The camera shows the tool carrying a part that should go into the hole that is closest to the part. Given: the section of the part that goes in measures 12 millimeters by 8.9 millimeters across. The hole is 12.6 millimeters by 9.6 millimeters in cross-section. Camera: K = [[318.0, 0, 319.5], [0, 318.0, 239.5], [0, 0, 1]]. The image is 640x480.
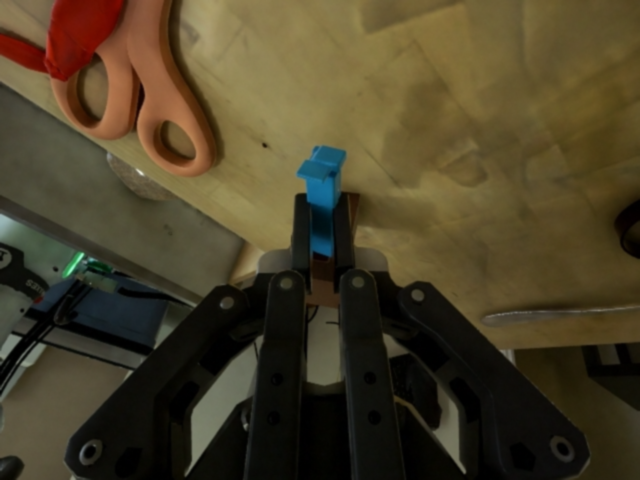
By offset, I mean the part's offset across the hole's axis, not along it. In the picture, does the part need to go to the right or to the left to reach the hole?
It needs to go to the left.
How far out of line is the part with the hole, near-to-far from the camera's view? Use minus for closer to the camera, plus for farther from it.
-2.9 mm
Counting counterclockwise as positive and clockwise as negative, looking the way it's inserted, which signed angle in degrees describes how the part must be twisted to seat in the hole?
10°
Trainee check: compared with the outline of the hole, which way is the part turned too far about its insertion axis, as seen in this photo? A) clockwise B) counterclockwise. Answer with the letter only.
A
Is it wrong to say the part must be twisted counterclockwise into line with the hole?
No
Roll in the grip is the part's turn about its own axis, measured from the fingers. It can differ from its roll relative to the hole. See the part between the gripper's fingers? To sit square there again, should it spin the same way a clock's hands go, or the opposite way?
It should spin the opposite way to a clock's hands, by 23°.
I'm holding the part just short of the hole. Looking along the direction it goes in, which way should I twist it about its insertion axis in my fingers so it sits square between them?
Counterclockwise
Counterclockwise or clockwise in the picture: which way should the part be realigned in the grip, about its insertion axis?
counterclockwise
